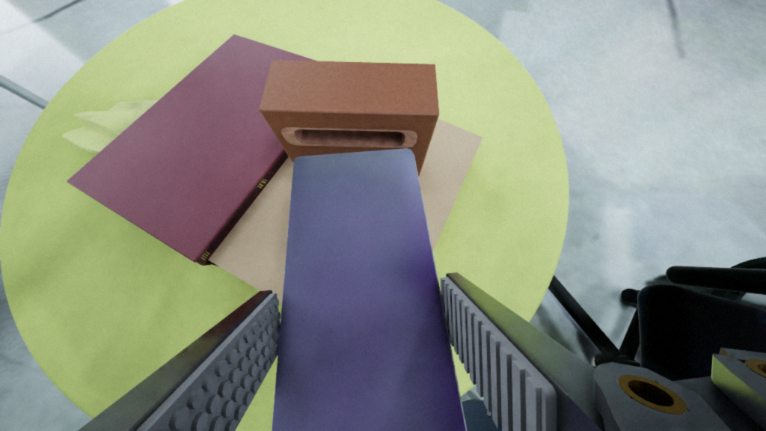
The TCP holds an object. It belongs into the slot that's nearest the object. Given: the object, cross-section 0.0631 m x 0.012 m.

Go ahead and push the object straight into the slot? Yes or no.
No. Swing the object's rear end 6° to the left and 6° further from the camera, pivoting on its leading end. Move the object 3 mm to the left and 7 mm further from the camera. Then slide it straight in.
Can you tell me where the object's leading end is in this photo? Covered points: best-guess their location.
(354, 156)
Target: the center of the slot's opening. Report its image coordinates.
(350, 138)
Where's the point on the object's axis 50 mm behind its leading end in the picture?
(359, 245)
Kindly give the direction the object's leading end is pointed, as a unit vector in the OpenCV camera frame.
[-0.10, -0.90, 0.42]
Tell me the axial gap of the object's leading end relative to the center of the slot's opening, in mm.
17 mm
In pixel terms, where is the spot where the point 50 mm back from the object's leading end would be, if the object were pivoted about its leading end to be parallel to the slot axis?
(348, 248)
